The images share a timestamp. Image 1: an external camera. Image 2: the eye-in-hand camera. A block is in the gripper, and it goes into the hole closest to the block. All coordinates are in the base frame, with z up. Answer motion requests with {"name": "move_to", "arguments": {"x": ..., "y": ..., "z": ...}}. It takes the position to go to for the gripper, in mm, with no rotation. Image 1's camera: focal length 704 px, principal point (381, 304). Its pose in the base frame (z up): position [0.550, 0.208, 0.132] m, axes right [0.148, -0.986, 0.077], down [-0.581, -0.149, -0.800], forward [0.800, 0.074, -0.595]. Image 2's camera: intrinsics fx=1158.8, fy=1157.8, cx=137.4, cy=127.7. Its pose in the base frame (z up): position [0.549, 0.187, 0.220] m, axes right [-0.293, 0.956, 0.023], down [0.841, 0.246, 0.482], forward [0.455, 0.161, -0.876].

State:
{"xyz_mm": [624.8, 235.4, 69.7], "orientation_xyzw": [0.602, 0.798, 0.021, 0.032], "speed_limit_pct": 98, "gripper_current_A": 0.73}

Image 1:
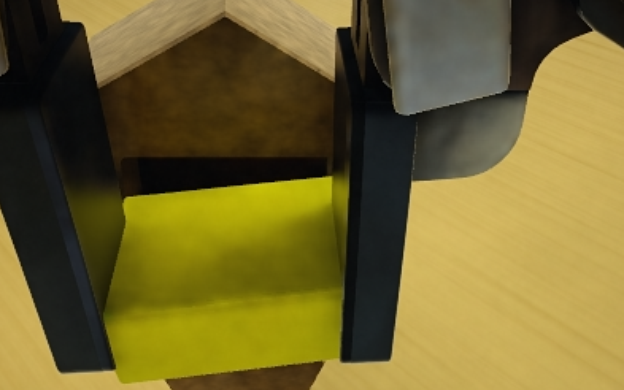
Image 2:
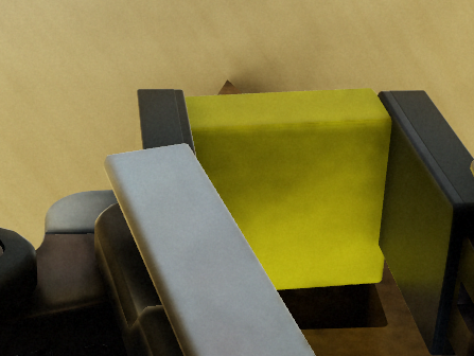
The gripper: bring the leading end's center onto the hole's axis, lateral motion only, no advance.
{"name": "move_to", "arguments": {"x": 624.6, "y": 235.9, "z": 70.6}}
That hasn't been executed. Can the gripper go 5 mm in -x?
{"name": "move_to", "arguments": {"x": 619.8, "y": 235.4, "z": 69.7}}
